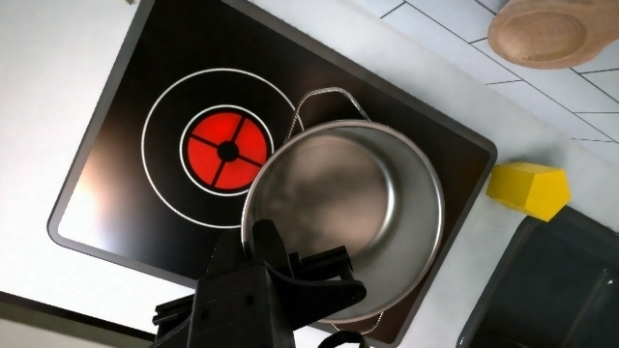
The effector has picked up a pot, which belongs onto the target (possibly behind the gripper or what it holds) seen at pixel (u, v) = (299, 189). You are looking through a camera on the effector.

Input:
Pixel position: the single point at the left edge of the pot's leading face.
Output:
(258, 207)

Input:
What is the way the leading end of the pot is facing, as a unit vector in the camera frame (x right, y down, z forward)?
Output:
[-0.19, -0.17, 0.97]

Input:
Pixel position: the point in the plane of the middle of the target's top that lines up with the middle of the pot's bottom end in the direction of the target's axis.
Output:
(325, 202)

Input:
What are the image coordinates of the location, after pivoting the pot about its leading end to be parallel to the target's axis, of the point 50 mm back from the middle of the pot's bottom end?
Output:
(349, 226)

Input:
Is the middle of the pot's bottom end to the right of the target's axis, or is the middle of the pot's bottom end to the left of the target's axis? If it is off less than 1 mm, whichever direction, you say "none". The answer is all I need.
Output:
Right

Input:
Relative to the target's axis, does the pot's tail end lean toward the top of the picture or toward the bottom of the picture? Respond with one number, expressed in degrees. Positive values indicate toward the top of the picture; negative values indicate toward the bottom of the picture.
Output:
+0.5

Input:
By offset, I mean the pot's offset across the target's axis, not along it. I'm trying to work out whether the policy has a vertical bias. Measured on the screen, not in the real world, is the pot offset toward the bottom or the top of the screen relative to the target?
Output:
Bottom

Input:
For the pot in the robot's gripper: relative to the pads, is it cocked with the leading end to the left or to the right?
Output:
Left
